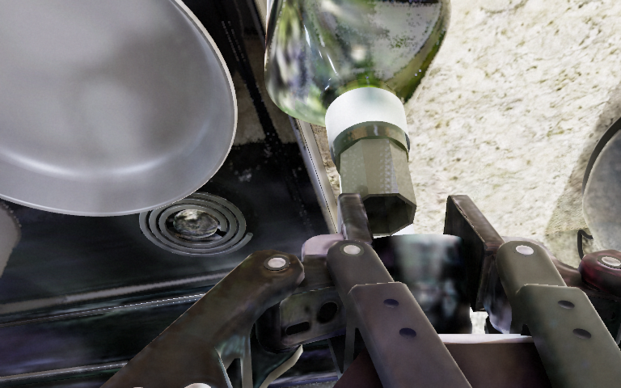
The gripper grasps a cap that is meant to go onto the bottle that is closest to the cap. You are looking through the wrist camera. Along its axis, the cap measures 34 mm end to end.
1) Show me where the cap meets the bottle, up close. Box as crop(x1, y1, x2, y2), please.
crop(260, 110, 510, 360)
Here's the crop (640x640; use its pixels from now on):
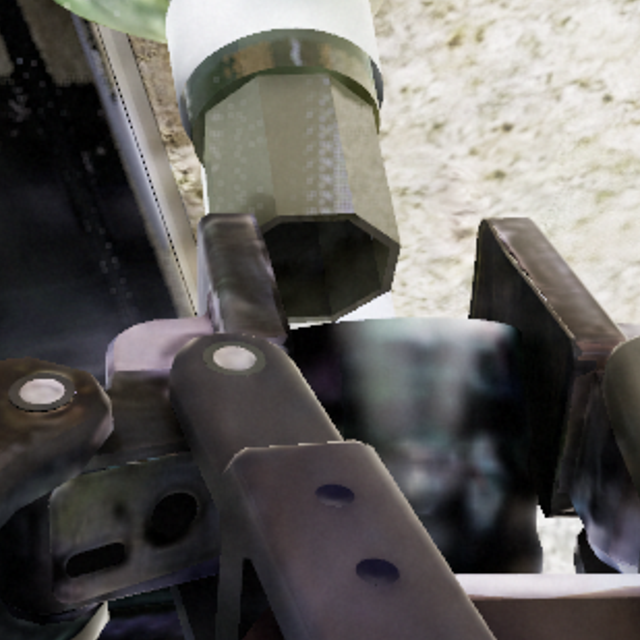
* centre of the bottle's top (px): [307, 271]
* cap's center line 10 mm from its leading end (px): [393, 426]
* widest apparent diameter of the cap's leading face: 265 px
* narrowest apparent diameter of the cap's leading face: 46 px
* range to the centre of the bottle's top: 17.8 cm
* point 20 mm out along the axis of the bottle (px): [326, 399]
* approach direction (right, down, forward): [-0.03, -0.77, 0.64]
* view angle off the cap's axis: 80°
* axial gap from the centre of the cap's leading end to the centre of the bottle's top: 18.5 mm
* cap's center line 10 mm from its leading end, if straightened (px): [402, 414]
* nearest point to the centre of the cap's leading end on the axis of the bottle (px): [325, 389]
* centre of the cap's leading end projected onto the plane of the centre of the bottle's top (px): [365, 222]

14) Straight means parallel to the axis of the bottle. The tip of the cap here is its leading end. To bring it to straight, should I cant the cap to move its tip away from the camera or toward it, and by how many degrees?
Tip away from the camera, 23°

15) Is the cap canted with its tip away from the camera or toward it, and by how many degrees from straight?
Tip toward the camera, 23°

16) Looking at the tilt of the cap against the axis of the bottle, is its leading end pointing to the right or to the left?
right

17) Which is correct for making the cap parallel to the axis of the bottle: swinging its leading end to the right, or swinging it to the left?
left

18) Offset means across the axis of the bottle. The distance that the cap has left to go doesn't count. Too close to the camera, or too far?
Too close.
